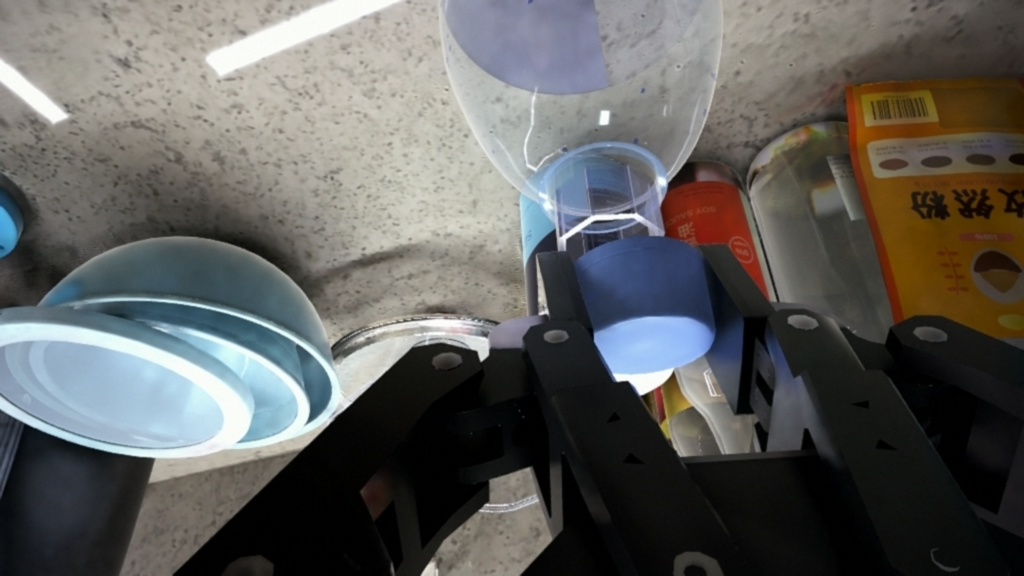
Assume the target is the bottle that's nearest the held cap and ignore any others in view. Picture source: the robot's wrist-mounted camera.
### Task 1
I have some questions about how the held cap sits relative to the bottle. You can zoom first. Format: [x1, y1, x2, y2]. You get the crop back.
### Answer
[510, 120, 770, 380]
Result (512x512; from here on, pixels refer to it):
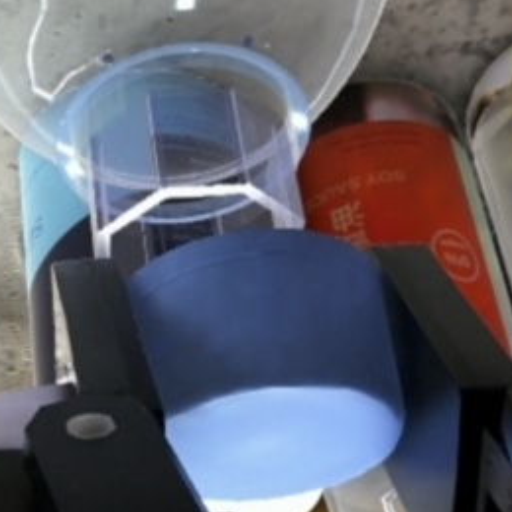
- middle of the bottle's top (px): (198, 253)
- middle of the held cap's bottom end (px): (245, 301)
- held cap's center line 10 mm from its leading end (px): (257, 379)
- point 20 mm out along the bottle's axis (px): (220, 401)
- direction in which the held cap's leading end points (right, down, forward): [-0.05, -0.86, 0.51]
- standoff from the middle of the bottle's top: 5 mm
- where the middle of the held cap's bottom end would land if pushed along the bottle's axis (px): (239, 265)
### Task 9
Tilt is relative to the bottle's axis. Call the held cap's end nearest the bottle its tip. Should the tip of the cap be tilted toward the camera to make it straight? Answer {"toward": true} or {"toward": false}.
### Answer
{"toward": false}
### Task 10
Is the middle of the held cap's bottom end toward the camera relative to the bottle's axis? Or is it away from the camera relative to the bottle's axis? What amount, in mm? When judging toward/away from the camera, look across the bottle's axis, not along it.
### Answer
away, 4 mm
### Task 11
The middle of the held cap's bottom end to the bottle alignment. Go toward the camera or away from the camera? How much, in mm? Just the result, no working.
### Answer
toward, 4 mm
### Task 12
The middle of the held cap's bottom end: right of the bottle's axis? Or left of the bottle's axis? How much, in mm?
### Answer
right, 4 mm
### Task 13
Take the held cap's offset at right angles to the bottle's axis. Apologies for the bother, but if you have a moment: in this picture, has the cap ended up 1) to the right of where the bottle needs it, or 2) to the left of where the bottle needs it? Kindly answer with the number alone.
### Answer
1
